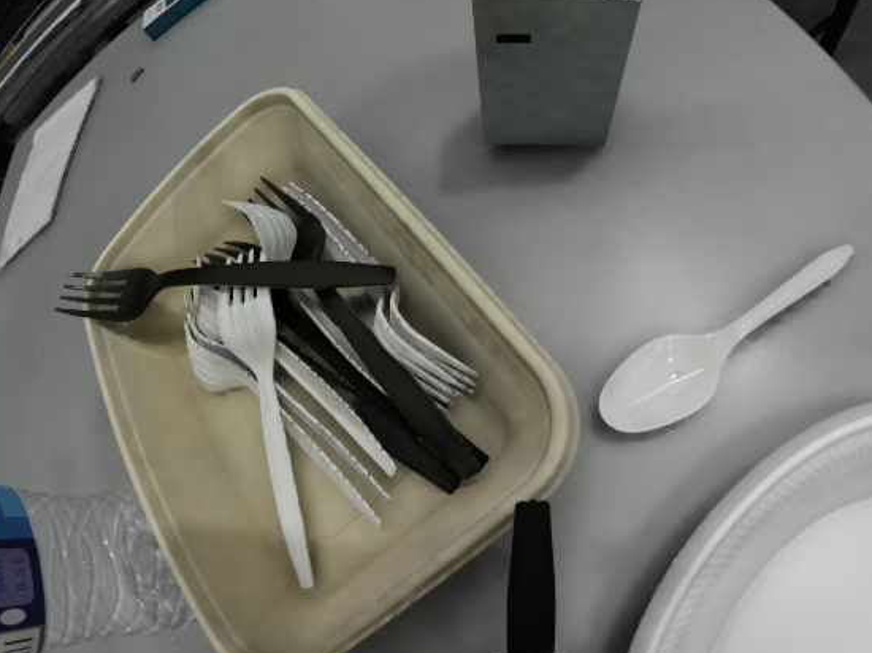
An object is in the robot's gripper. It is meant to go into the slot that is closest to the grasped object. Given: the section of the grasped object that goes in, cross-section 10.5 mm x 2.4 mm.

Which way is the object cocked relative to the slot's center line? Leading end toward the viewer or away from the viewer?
toward

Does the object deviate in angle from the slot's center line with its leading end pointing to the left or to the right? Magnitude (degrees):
left, 1°

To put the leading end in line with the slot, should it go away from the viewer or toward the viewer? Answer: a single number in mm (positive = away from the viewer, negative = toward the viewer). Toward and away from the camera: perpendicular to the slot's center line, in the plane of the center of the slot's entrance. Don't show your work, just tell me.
2.8
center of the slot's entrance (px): x=513, y=38
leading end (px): x=532, y=498
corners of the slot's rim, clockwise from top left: x=495, y=34, x=531, y=34, x=531, y=43, x=495, y=43
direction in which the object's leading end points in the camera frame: [-0.02, -1.00, -0.08]
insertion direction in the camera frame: [0.00, -0.99, 0.13]
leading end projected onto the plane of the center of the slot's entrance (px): x=525, y=32
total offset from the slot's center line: 5.1 mm
